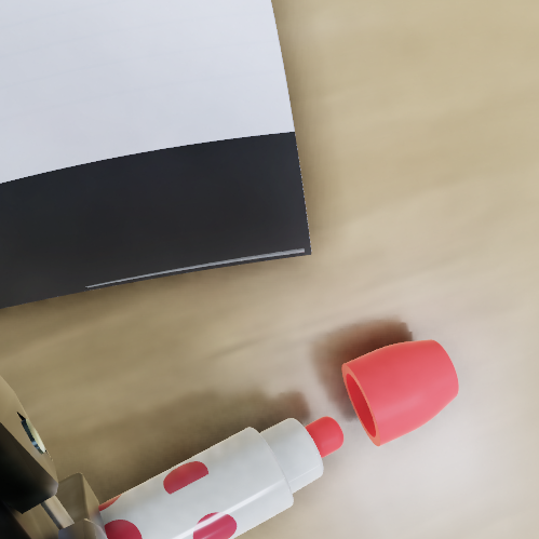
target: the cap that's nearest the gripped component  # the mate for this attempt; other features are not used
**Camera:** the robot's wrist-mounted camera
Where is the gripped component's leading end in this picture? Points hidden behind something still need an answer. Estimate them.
(337, 428)
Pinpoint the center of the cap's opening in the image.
(360, 405)
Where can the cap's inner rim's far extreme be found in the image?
(355, 408)
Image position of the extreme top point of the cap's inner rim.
(346, 373)
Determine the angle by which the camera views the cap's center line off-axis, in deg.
79 degrees
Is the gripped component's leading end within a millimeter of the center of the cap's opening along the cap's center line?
no
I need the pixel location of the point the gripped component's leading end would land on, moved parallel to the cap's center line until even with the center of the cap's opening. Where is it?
(365, 416)
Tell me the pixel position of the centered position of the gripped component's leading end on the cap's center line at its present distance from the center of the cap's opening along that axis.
(333, 417)
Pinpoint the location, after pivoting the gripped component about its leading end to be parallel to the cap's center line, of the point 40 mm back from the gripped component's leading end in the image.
(148, 508)
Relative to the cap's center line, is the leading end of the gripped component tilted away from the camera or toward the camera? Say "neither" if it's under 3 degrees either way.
away
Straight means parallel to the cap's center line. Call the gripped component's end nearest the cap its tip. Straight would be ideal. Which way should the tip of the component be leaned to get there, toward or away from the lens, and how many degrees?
Toward the lens, 11°
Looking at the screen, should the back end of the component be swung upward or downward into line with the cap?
upward
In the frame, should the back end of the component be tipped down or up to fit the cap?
up
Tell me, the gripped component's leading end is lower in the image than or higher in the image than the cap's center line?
lower
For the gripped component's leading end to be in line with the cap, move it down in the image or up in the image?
up
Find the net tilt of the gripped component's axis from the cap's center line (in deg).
12 degrees
